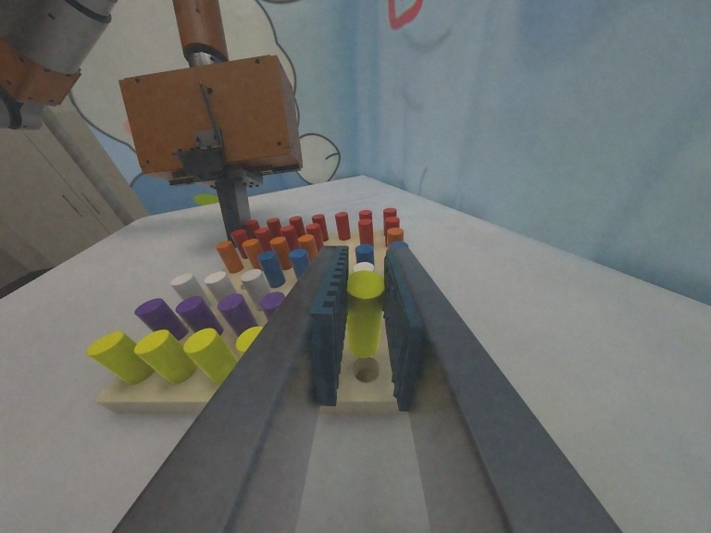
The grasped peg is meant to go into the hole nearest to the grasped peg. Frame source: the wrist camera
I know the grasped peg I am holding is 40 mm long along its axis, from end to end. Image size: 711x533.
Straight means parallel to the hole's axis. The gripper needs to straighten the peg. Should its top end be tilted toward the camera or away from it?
away
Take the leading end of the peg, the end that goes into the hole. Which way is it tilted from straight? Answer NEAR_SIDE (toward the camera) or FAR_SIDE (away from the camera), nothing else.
FAR_SIDE
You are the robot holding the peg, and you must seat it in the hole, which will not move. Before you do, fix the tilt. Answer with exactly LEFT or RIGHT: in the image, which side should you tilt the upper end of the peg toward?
LEFT
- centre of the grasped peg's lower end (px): (363, 344)
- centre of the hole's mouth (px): (365, 368)
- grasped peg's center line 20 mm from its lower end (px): (364, 318)
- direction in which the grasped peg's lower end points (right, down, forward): [0.01, 0.77, 0.64]
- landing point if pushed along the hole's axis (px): (366, 368)
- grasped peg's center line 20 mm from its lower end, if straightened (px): (359, 315)
